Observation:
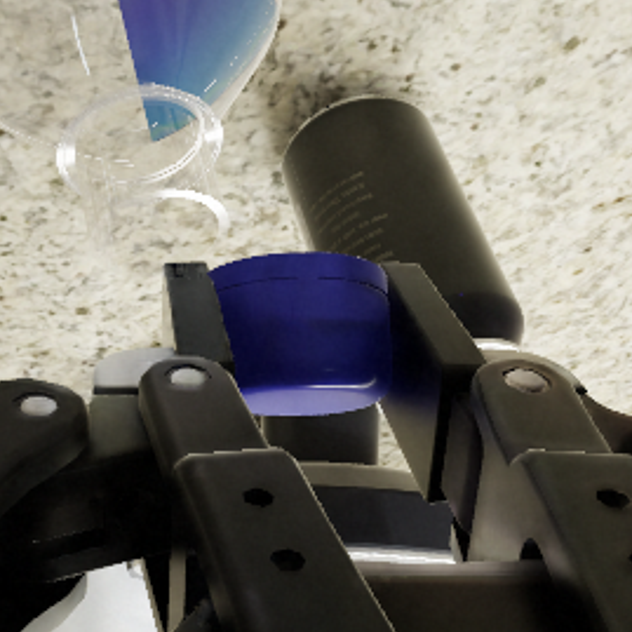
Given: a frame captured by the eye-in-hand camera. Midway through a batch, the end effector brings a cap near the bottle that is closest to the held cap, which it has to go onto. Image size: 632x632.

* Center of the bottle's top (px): (159, 236)
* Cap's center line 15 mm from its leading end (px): (296, 371)
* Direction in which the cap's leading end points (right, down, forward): [0.01, -0.93, 0.37]
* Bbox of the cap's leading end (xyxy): [199, 250, 385, 305]
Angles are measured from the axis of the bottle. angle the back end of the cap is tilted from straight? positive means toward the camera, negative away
-16°
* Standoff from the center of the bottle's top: 17.6 mm
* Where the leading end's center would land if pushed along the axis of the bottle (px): (264, 198)
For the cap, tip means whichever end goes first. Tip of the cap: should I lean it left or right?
Left.
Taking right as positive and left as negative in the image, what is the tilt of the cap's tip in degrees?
12°
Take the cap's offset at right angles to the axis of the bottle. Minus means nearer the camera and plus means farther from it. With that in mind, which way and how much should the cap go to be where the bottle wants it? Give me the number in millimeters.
+2.6 mm
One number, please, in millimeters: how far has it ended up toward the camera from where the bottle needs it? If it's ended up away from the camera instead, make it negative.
+2.6 mm
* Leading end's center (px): (291, 280)
